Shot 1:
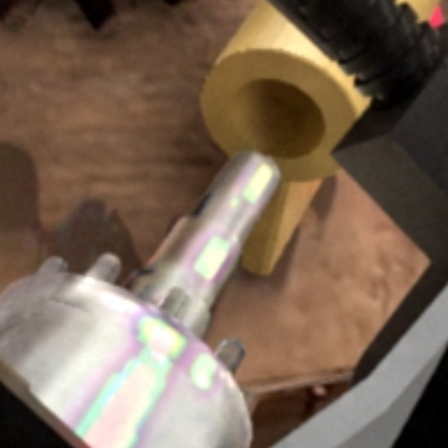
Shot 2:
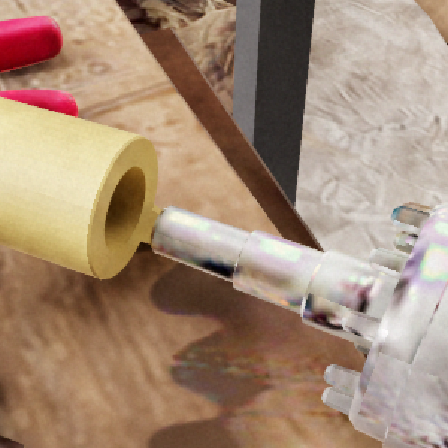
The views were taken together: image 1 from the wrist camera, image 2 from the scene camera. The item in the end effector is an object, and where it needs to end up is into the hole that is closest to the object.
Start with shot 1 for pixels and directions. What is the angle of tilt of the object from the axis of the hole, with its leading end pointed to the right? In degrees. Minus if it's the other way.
1.4

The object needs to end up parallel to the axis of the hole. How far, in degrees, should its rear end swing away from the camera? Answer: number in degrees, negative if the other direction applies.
-3.4

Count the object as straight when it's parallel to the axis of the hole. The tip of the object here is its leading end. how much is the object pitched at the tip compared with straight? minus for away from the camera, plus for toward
+3.4°

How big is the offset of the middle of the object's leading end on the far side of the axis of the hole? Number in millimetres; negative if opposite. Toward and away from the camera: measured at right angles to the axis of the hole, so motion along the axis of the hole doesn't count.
9

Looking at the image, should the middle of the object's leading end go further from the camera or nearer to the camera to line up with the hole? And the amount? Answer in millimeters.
nearer, 9 mm
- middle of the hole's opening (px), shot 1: [276, 119]
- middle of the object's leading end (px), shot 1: [256, 169]
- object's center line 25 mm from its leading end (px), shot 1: [199, 254]
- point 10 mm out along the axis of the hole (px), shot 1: [256, 151]
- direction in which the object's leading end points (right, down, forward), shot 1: [0.55, -0.71, 0.44]
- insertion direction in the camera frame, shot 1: [0.53, -0.69, 0.49]
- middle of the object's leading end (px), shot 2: [159, 227]
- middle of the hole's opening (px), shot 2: [125, 209]
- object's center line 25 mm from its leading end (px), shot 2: [262, 265]
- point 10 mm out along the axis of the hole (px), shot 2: [166, 222]
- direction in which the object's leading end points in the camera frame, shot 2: [-0.87, -0.37, 0.33]
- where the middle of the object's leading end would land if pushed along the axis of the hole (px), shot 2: [137, 220]
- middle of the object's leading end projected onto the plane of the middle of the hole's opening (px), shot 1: [267, 151]

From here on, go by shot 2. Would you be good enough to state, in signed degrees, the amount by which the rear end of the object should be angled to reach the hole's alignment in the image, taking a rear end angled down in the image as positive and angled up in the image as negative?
-2.6°
